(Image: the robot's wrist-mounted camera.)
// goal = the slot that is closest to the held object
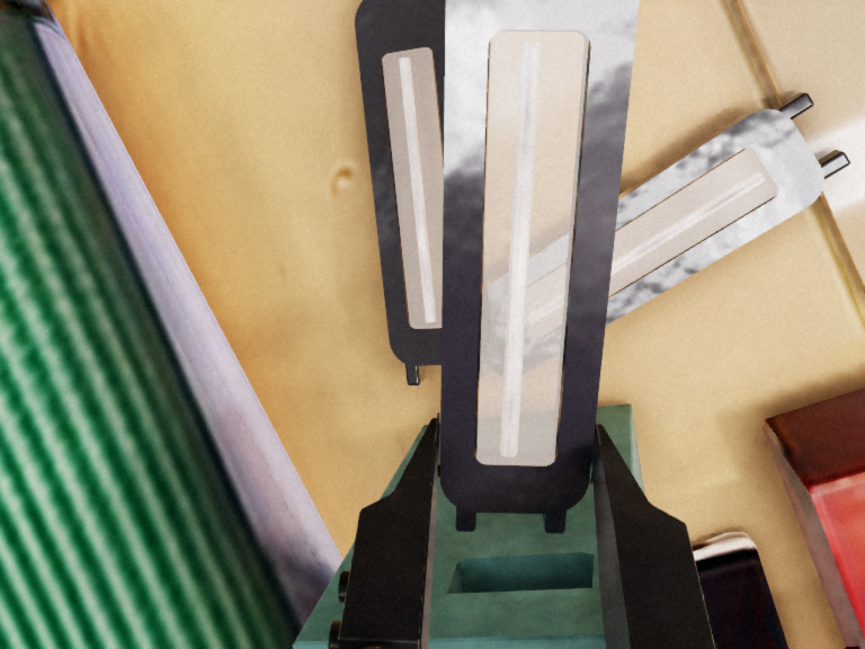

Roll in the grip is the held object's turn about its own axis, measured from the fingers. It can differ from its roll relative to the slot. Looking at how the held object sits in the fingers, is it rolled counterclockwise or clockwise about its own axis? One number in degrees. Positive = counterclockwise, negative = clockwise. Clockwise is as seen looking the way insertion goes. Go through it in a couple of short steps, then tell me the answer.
Across its leading end, its midline runs from (455, 521) to (562, 523)
Square in the fingers, that would run from (455, 519) to (563, 524)
So it's rolled about 2° counterclockwise
Answer: 2
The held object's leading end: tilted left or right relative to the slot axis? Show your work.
Leading end at (509, 522)
50 mm back along its center line: (520, 319)
If it were straight, that would be at (467, 311)
The difference has a component of 49.7 px right
At about 4.86 px/mm, that's 49.7 / 4.86 = 10.2 mm
Its back end leans asin(10.2 / 50) = 12° that way, so its leading end points left
Answer: left
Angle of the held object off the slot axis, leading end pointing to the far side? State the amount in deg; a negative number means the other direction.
10
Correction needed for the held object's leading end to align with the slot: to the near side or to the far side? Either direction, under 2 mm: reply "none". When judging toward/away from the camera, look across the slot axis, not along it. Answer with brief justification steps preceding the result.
Leading end at (509, 522), slot at (521, 572)
Gap along the axis ≈ 13.4 mm
Pushed straight in, it lands at (519, 573)
Its miss has a component of 0.8 px to the near side
Scale that way ≈ 2.44 px/mm
Offset = 0.8 / 2.44 = 0.3 mm
Answer: none
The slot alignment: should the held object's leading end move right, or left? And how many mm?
right, 0.5 mm
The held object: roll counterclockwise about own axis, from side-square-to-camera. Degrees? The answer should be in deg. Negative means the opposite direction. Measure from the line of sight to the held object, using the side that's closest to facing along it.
6
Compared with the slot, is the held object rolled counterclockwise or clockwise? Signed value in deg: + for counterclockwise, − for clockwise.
11
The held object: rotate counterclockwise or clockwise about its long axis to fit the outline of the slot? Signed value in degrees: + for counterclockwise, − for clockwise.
-11
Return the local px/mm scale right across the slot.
4.3
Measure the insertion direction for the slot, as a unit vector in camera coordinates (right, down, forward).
[0.20, 0.95, 0.24]
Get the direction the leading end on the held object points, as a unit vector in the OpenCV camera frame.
[-0.01, 0.92, 0.40]
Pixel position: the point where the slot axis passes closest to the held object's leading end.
(511, 521)
